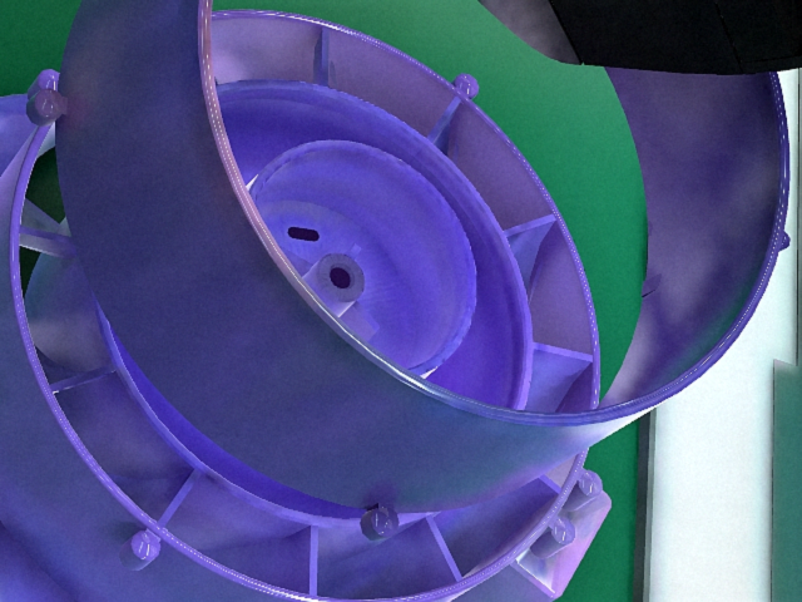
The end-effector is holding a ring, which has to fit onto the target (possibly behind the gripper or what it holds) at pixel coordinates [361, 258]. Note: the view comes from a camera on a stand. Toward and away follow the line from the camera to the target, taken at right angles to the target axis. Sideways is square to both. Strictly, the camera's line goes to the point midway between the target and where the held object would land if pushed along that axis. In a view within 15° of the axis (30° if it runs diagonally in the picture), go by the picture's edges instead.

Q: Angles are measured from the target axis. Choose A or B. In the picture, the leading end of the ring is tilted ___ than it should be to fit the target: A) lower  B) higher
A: B

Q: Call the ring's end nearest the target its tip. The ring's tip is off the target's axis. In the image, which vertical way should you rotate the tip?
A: Down

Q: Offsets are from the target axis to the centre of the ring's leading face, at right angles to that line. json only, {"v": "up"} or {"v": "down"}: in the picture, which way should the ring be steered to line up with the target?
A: {"v": "down"}
